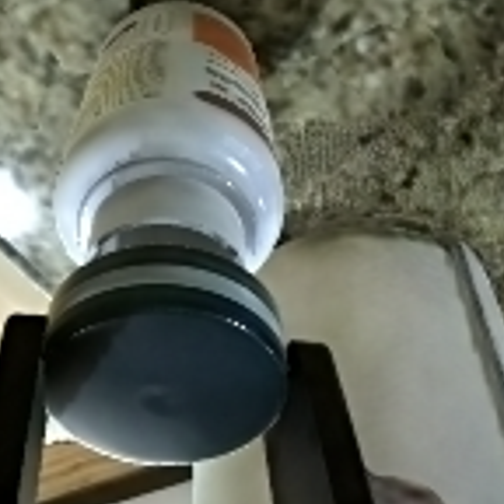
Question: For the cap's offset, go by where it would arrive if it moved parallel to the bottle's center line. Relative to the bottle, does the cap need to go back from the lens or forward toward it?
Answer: Back from the lens, 1.6 mm.
